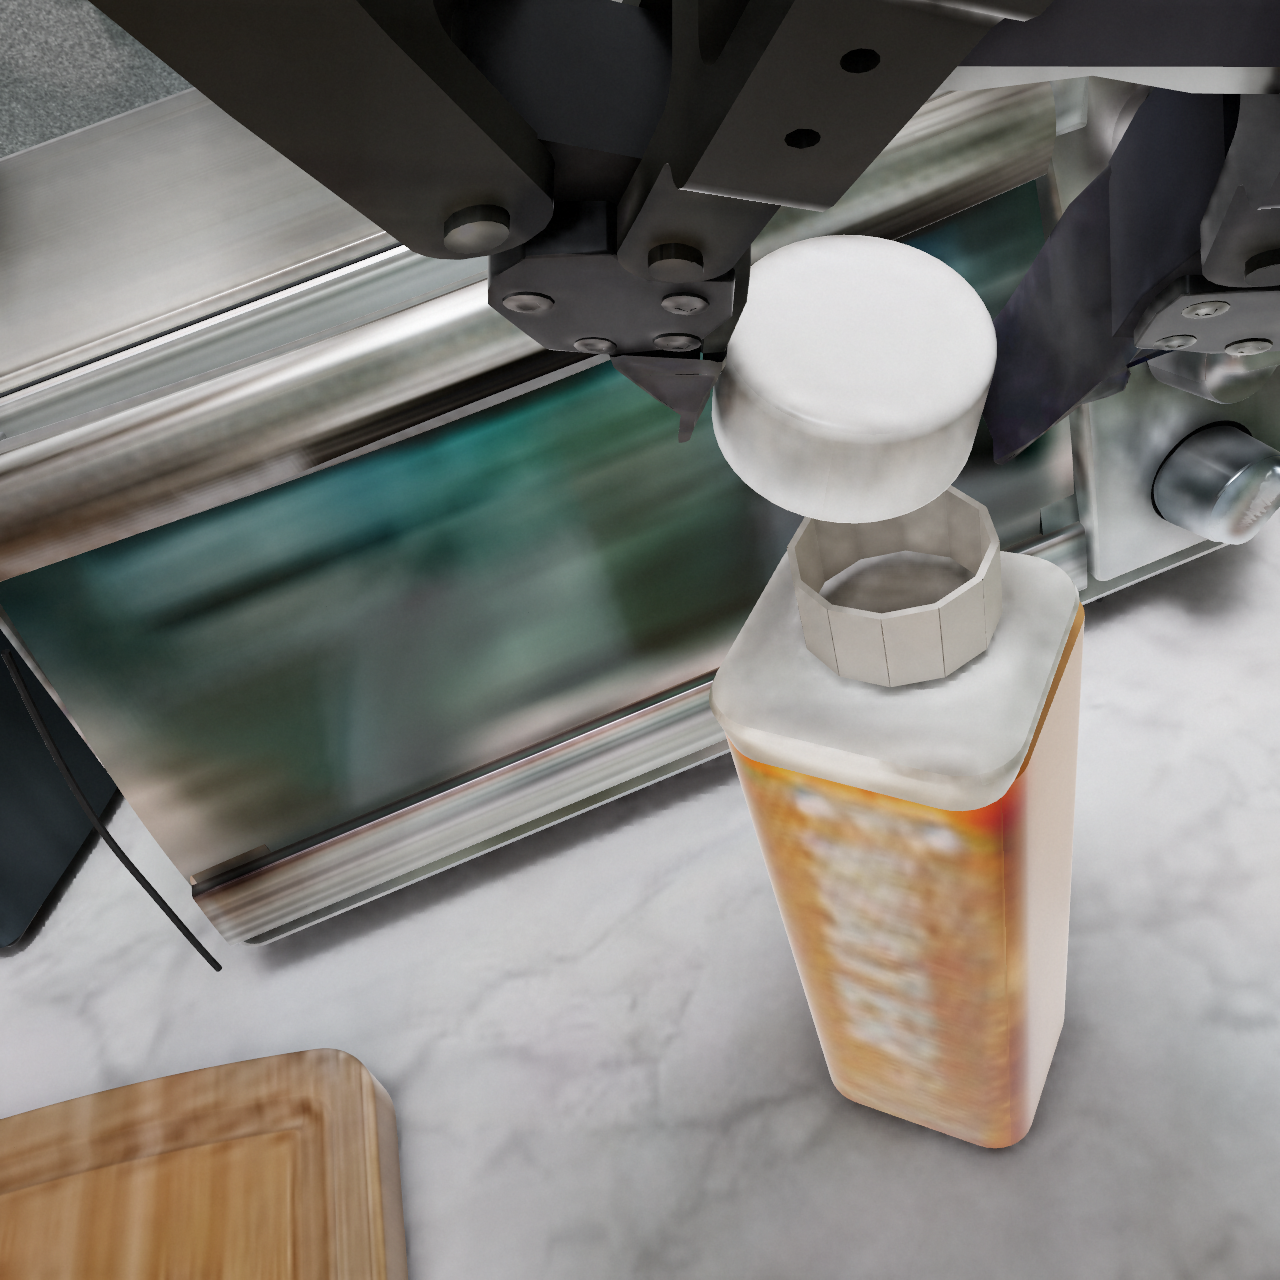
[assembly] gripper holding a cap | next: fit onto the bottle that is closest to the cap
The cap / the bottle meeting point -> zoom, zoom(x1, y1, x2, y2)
zoom(600, 160, 1120, 680)
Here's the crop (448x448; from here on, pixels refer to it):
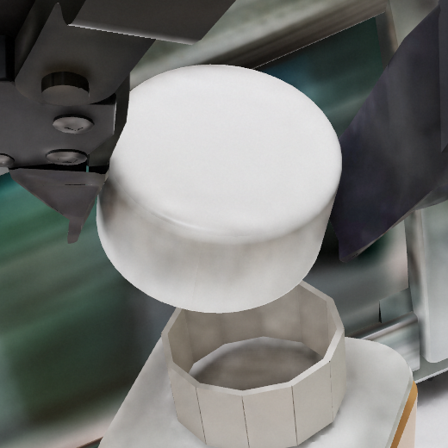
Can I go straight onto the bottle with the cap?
No. Swing the cap's rear end 14 deg to the left and 14 deg away from the viewer, pivoting on its bottom. Move the cap 5.4 mm to the right. Then push it straight on.
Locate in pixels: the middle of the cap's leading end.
(207, 225)
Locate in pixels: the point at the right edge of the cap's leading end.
(319, 225)
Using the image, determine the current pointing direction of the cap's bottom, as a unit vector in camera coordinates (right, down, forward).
[0.00, 0.51, 0.86]
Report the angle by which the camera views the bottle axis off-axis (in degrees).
48 deg
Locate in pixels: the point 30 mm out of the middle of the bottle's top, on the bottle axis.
(235, 211)
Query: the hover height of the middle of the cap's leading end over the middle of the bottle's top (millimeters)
27.4 mm
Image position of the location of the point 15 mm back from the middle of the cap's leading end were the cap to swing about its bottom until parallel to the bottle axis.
(197, 157)
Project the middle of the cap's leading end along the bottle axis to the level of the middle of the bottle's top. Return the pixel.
(223, 333)
